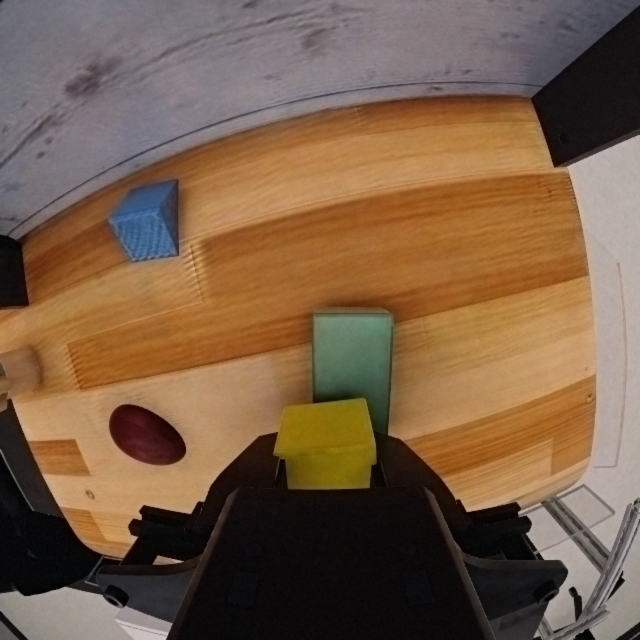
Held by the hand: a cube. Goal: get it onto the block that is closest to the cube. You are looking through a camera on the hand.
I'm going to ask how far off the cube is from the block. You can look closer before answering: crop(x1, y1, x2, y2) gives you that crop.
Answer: crop(150, 230, 530, 610)
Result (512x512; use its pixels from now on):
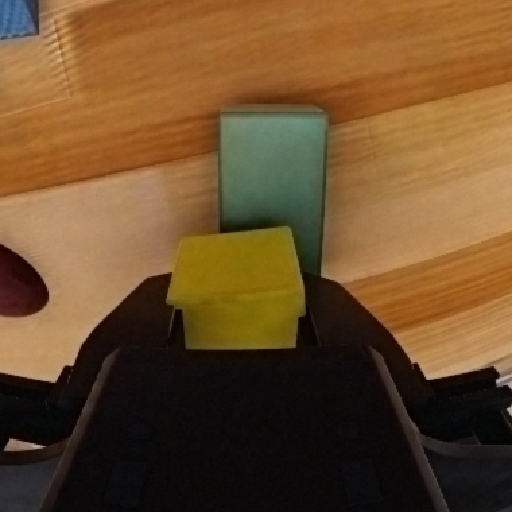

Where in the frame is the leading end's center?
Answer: (241, 275)

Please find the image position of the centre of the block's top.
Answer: (272, 222)

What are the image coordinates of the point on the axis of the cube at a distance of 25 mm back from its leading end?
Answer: (242, 336)

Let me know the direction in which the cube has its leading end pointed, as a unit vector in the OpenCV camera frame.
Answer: [0.02, -0.25, 0.97]

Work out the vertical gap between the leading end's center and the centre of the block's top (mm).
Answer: 4.3 mm

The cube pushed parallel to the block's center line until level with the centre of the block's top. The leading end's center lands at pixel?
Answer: (241, 269)

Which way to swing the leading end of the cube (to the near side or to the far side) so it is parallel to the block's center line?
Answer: far side

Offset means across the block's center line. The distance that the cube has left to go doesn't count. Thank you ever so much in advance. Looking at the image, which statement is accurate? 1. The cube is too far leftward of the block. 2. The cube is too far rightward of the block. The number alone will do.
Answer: 1

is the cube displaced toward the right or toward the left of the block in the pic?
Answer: toward the left

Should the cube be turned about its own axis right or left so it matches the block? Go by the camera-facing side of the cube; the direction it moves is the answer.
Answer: right

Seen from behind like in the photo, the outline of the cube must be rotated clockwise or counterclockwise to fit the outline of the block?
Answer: clockwise

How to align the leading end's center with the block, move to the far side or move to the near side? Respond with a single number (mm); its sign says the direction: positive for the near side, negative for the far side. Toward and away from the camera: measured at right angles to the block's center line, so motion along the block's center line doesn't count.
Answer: 13.8

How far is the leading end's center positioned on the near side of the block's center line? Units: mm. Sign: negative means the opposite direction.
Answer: -13.8

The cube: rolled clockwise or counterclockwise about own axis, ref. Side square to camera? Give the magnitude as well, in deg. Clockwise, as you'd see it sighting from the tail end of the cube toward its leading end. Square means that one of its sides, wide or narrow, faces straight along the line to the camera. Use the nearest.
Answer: counterclockwise, 7°
